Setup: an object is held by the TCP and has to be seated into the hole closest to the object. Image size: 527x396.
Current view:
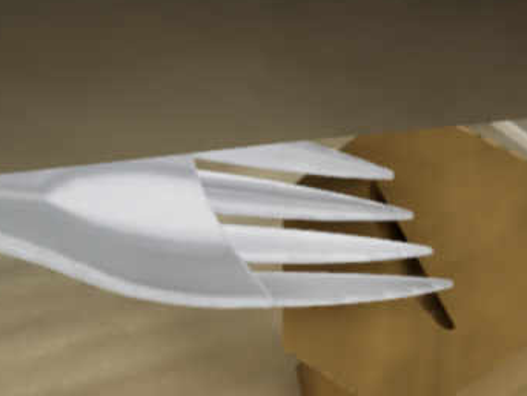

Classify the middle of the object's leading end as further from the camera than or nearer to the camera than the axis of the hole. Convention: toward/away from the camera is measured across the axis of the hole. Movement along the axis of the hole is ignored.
nearer

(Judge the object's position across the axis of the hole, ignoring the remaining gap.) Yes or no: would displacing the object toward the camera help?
No

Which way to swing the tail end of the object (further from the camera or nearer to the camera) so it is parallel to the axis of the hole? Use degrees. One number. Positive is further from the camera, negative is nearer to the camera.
-10

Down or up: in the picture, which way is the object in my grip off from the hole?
up

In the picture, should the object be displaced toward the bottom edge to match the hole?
Yes

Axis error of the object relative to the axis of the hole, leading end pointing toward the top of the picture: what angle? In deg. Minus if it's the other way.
9

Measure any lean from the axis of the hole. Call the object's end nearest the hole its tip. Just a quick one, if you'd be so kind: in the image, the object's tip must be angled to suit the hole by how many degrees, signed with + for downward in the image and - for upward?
+9°

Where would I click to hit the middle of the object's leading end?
(422, 231)

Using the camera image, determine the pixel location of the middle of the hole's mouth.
(403, 259)

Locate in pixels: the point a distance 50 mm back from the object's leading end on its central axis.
(111, 206)

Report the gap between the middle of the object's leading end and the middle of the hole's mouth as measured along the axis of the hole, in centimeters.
0.33 cm

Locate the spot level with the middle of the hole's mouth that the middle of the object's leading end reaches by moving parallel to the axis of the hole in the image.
(433, 235)
